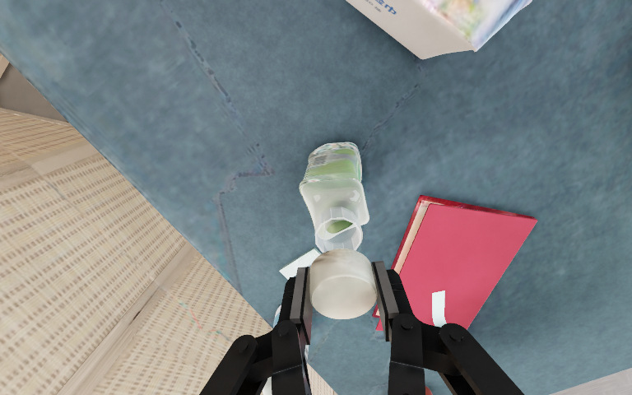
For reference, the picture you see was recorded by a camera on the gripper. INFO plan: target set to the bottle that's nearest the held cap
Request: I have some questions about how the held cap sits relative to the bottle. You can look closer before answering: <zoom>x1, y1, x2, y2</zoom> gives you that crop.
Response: <zoom>280, 170, 430, 320</zoom>
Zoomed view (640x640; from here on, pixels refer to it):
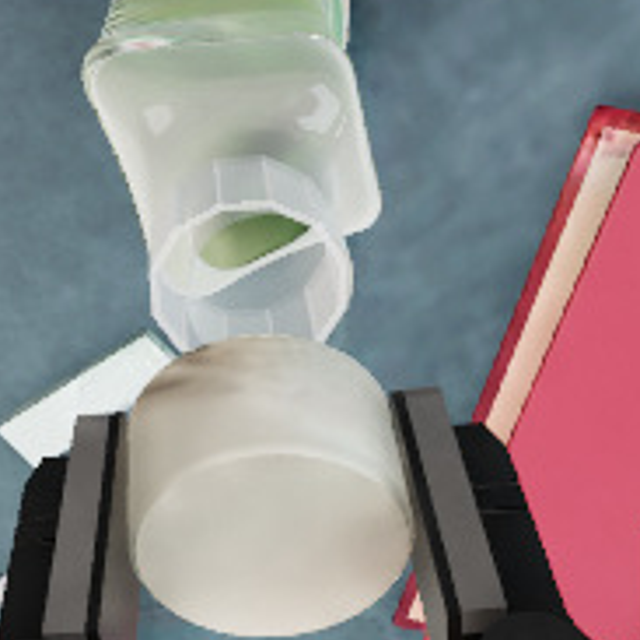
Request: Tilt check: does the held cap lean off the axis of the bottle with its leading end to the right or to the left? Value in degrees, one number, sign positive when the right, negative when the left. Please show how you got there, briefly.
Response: Leading end at (258, 435)
20 mm back along its center line: (271, 551)
If it were straight, that would be at (270, 538)
The difference has a component of 0.2 px to the right
At about 7.69 px/mm, that's 0.2 / 7.69 = 0.0 mm
Its back end leans asin(0.0 / 20) = 0° that way
So: 0
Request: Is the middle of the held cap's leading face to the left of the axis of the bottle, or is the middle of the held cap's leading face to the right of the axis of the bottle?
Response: left
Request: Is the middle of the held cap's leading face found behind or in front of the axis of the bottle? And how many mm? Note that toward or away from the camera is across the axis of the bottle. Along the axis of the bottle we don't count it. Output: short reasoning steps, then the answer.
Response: Leading end at (258, 435), bottle at (249, 288)
Gap along the axis ≈ 24.2 mm
Pushed straight on, it lands at (248, 337)
Its miss has a component of 48.7 px away from the viewer
Scale that way ≈ 5.14 px/mm
Offset = 48.7 / 5.14 = 9.5 mm
So: behind, 9.5 mm
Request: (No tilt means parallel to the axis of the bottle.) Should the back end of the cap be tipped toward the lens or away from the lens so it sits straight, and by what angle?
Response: Toward the lens, 7°
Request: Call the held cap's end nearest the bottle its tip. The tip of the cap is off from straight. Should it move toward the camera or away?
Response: away
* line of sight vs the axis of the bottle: 33°
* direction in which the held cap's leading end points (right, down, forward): [0.00, -0.50, 0.86]
